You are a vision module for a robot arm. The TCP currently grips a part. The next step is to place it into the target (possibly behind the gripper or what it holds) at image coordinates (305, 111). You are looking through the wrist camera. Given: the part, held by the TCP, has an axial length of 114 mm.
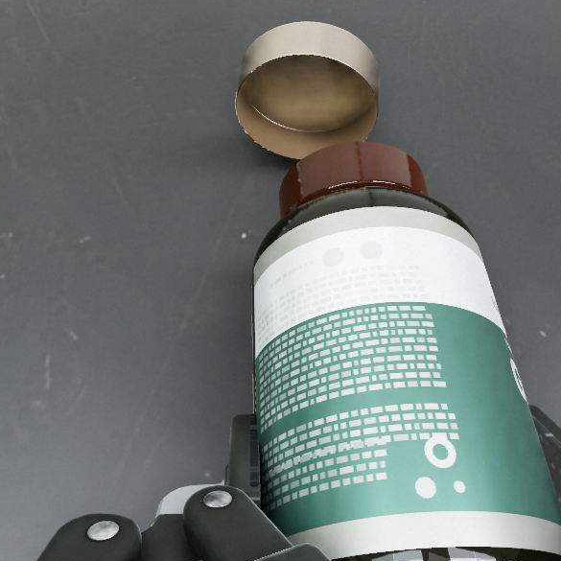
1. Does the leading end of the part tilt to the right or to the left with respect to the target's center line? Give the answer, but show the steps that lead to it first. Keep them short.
Leading end at (351,194)
50 mm back along its center line: (373,337)
If it were straight, that would be at (346,339)
The difference has a component of 26.6 px to the right
At about 3.86 px/mm, that's 26.6 / 3.86 = 6.9 mm
Its rear end leans asin(6.9 / 50) = 8° that way, so its leading end points to the left
So: left
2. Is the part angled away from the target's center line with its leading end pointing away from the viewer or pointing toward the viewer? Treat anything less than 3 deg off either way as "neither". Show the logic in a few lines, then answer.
Leading end at (351,194)
50 mm back along its center line: (373,337)
If it were straight, that would be at (346,339)
The difference has a component of 2.8 px toward the viewer
At about 1.8 px/mm, that's 2.8 / 1.8 = 1.6 mm
Its rear end leans asin(1.6 / 50) = 2° that way, so its leading end points away from the viewer
So: neither
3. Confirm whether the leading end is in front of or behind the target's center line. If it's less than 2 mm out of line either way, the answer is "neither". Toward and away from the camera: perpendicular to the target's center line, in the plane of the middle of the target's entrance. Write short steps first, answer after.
Leading end at (351,194), target at (305,111)
Gap along the axis ≈ 43.6 mm
Pushed straight in, it lands at (354,100)
Its miss has a component of 13.6 px toward the viewer
Scale that way ≈ 2.07 px/mm
Offset = 13.6 / 2.07 = 6.6 mm
So: in front
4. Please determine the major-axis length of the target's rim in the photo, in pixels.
140
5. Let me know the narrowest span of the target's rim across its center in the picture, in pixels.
103
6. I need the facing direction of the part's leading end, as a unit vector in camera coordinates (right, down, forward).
[-0.03, -0.75, 0.66]
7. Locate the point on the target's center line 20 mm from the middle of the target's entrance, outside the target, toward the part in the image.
(302,150)
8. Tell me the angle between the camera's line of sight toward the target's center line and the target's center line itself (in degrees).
43
